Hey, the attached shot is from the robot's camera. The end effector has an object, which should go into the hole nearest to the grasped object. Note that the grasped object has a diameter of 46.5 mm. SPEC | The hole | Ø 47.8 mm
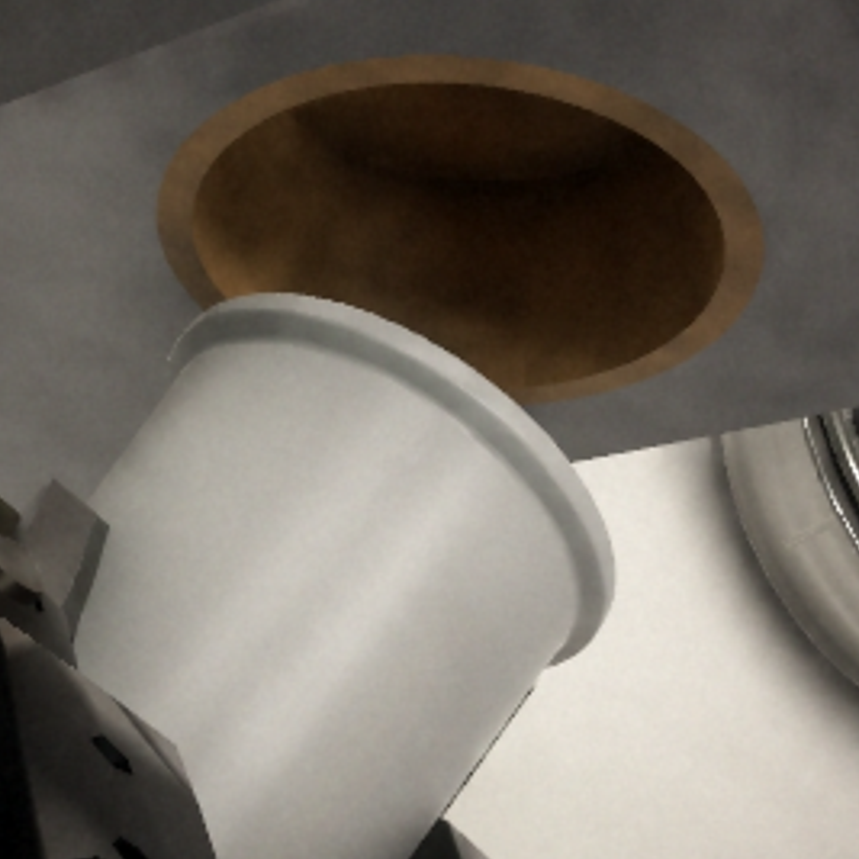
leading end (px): [387, 482]
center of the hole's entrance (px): [452, 253]
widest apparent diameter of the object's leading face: 509 px
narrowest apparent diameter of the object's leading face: 260 px
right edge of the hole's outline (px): [720, 279]
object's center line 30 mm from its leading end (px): [210, 728]
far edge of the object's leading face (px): [365, 605]
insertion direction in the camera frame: [0.14, -0.87, 0.47]
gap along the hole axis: 17.3 mm
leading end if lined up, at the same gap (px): [435, 418]
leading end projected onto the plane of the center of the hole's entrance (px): [405, 324]
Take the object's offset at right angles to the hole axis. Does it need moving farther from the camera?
No.
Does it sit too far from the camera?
Yes.
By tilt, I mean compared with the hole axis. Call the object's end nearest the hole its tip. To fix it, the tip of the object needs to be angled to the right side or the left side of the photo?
It needs to be angled to the left side.
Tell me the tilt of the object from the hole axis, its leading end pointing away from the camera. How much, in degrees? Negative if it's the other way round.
7
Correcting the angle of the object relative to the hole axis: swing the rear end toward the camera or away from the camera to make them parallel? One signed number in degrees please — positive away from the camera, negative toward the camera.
7
